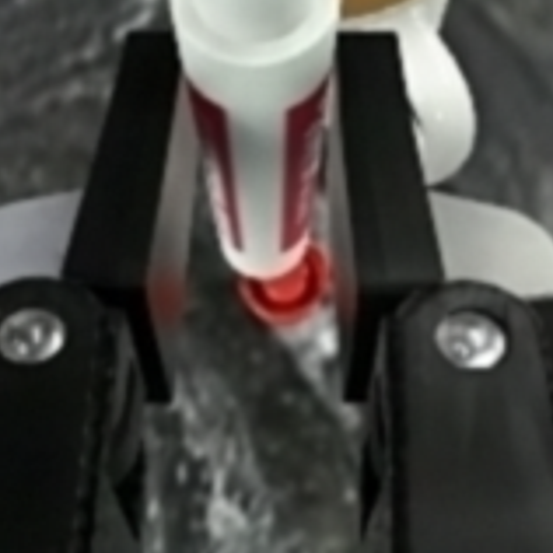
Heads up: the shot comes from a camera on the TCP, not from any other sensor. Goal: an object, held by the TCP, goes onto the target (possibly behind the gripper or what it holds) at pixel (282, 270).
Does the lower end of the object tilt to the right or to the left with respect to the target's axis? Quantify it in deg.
2° left

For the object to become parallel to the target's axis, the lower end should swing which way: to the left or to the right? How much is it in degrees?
2° right
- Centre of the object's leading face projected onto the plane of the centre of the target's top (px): [264, 241]

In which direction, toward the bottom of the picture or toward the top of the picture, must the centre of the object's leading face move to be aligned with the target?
Down

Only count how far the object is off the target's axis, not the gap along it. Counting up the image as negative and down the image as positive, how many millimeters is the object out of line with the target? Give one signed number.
-6.3 mm
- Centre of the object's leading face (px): [263, 238]

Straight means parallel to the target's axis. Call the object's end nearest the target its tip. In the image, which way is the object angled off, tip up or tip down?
Tip down
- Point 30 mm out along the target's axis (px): [278, 239]
